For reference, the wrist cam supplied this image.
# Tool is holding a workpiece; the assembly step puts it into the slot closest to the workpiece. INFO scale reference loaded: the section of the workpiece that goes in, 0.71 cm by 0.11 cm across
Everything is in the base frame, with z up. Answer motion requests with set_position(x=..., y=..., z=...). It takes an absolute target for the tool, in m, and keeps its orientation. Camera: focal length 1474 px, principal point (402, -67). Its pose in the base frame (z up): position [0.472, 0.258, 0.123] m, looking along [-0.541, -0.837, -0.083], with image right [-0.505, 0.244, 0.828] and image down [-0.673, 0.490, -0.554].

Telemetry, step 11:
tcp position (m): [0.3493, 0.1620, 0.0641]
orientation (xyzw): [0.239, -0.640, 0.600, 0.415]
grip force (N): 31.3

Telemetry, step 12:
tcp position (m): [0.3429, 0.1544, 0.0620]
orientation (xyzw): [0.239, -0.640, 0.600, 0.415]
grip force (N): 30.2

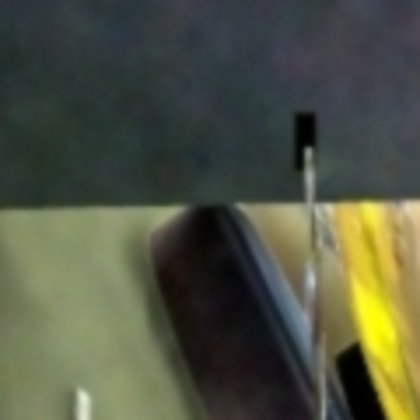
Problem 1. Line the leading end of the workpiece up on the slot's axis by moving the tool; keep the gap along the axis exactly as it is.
set_position(x=0.3462, y=0.1533, z=0.0638)

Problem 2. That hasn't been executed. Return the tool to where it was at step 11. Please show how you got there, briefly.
Now at [0.3429, 0.1544, 0.0620]
Move by [0.0064, 0.0076, 0.0021]
x: 0.3429 + 0.0064 = 0.3493
y: 0.1544 + 0.0076 = 0.1620
z: 0.0620 + 0.0021 = 0.0641
Answer: set_position(x=0.3493, y=0.1620, z=0.0641)
